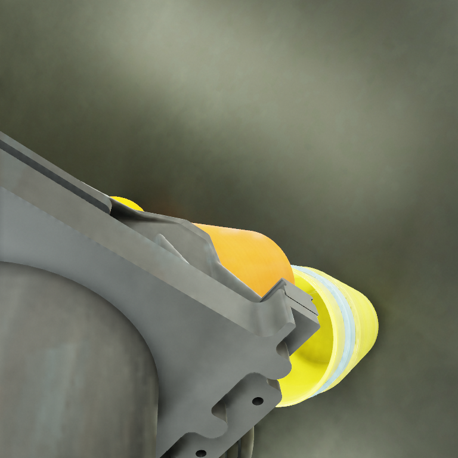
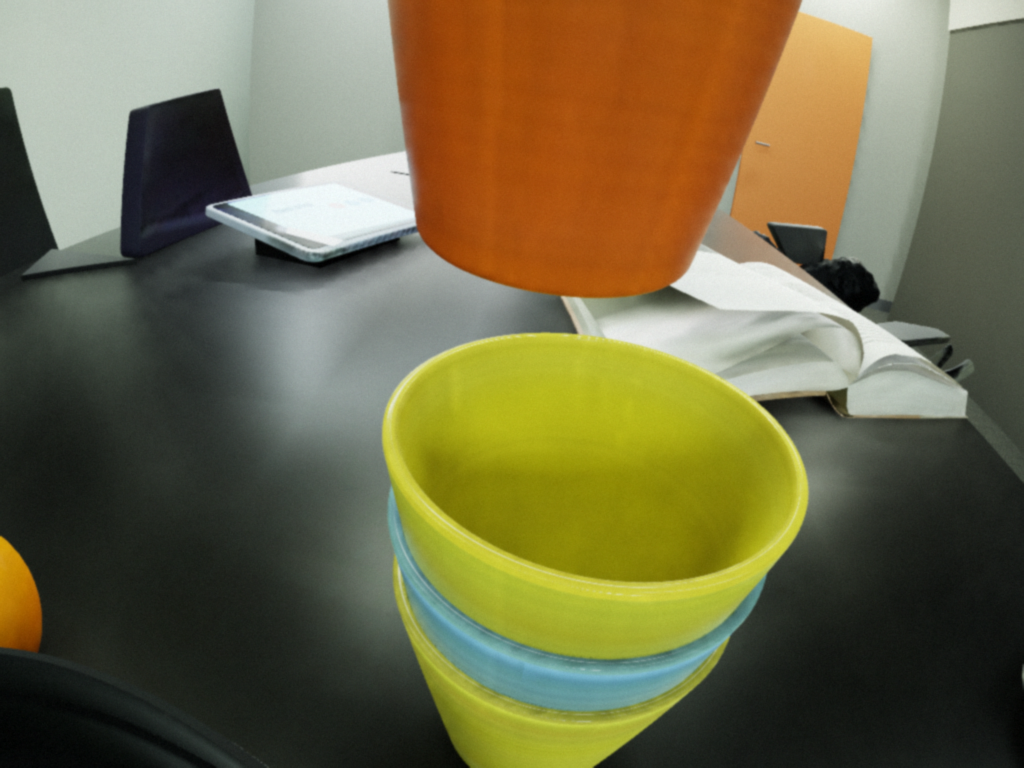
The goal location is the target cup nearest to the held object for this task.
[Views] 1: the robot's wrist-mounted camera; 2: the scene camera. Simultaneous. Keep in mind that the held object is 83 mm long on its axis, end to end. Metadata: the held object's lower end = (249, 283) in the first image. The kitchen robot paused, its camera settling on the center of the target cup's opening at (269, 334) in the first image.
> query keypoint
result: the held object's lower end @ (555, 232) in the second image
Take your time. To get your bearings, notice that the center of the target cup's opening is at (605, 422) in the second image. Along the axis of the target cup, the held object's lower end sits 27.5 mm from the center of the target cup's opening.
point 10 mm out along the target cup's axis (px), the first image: (261, 335)
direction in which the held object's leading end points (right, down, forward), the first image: [0.58, -0.07, 0.81]
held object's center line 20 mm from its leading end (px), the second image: (569, 136)
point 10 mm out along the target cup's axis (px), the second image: (615, 373)
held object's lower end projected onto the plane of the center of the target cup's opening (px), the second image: (539, 355)
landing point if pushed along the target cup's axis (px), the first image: (273, 284)

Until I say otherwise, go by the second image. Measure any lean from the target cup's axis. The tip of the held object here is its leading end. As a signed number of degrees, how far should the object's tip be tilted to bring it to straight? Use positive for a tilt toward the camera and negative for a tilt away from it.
+11°

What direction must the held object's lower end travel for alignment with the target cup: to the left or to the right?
right

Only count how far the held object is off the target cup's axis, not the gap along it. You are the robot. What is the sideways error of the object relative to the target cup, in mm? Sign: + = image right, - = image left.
-15 mm

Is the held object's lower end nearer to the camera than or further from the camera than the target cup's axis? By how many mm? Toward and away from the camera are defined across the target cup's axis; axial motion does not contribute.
23 mm further

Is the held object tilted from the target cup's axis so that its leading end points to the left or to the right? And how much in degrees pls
2° left

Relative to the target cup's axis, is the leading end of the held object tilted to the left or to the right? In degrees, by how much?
2° left

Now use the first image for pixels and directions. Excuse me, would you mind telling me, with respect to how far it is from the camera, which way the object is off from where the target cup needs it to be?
Too near the camera

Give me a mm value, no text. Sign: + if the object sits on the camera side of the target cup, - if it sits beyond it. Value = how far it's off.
4

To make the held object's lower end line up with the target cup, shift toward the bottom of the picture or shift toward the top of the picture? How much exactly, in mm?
27 mm down

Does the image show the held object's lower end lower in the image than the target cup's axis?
no
